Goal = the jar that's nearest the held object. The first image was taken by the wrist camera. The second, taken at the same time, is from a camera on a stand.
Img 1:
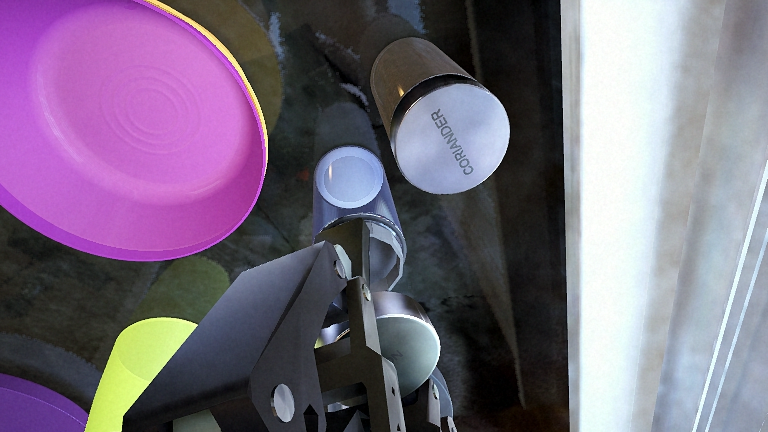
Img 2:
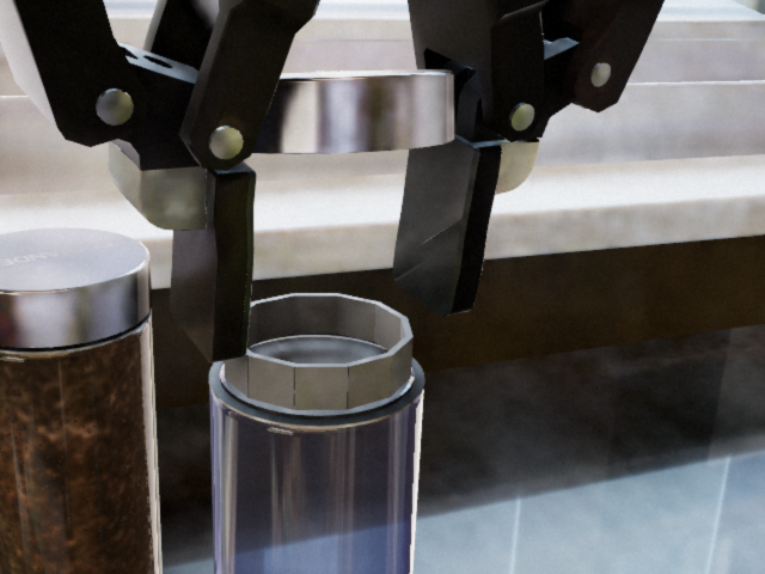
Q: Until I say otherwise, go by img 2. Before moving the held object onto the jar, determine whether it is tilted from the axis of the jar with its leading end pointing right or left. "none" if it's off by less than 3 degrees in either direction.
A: Right
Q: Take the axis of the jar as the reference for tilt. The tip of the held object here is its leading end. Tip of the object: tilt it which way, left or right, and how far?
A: 4° to the left
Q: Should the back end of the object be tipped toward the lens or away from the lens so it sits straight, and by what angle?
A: Toward the lens, 8°
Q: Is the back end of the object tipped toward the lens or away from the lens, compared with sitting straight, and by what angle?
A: Away from the lens, 8°
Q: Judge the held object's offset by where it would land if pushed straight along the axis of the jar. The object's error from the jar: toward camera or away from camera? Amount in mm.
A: Away from camera, 1.2 mm.
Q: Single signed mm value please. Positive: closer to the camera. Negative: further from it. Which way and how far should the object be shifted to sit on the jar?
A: 1.2
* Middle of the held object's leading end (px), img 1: [372, 339]
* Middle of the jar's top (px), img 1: [361, 269]
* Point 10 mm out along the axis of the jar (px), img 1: [363, 284]
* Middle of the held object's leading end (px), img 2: [338, 142]
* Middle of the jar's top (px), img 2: [318, 326]
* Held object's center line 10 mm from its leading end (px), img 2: [335, 87]
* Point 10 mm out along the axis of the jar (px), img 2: [319, 279]
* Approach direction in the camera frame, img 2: [-0.04, 0.93, 0.36]
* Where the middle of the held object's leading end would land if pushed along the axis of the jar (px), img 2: [333, 324]
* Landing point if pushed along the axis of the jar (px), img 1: [363, 274]
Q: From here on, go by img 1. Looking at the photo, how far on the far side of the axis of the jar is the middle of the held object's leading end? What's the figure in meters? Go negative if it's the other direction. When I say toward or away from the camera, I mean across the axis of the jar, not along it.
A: 0.0031
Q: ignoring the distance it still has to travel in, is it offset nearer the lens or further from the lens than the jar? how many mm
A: further from the lens, 3.1 mm
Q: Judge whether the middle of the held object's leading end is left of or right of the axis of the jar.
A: Right
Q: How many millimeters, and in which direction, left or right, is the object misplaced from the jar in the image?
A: 0.8 mm, right
